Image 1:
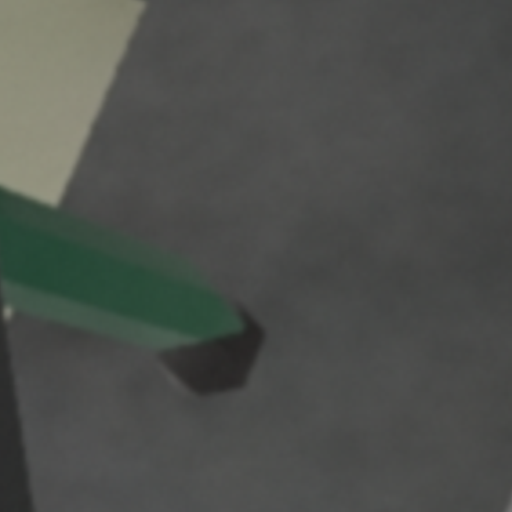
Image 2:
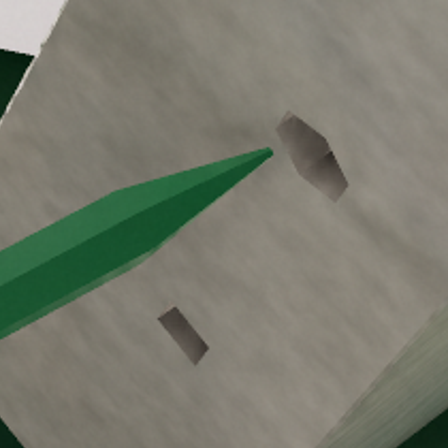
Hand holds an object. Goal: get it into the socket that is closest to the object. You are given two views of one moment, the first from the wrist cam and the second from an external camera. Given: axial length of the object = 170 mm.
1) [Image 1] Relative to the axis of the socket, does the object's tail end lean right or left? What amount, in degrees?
0°

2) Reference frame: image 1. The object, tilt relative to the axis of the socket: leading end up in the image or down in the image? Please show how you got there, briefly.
Leading end at (239, 326)
30 mm back along its center line: (119, 286)
If it were straight, that would be at (113, 206)
The difference has a component of 78.3 px down in the image
At about 13.18 px/mm, that's 78.3 / 13.18 = 5.9 mm
Its tail end leans asin(5.9 / 30) = 11° that way, so its leading end points up in the image
Answer: Up
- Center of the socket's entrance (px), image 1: (207, 344)
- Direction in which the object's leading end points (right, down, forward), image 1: [0.35, 0.10, 0.93]
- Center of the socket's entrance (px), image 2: (312, 156)
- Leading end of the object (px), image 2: (270, 152)
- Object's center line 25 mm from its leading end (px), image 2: (58, 264)
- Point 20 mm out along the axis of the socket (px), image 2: (145, 277)
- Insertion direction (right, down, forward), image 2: [0.73, -0.55, 0.40]
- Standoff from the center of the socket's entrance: 2.1 mm
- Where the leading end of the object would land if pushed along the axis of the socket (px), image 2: (287, 139)
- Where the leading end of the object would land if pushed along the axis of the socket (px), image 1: (247, 334)

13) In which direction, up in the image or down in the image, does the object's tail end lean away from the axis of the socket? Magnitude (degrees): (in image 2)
Up, 6°

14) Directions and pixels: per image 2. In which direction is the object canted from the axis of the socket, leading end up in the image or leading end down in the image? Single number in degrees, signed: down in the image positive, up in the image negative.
6
